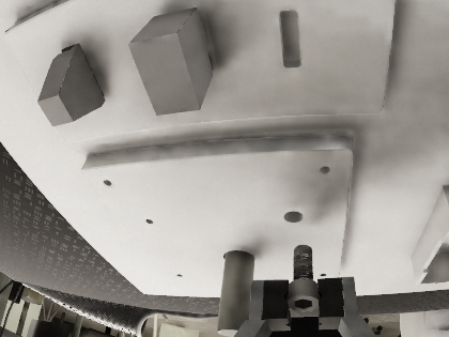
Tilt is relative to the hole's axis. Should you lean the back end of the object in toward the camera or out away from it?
away
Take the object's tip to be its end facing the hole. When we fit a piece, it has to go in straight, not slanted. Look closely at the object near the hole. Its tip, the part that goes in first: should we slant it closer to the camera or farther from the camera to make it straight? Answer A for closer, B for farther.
A
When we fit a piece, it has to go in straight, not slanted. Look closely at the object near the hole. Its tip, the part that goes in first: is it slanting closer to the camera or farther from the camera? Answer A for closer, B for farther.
B
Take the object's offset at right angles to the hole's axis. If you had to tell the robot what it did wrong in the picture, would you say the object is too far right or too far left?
I'd say it's too far right.
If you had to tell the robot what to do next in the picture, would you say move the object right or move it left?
I'd say move it left.
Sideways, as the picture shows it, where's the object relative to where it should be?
Too far right
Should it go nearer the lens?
Yes
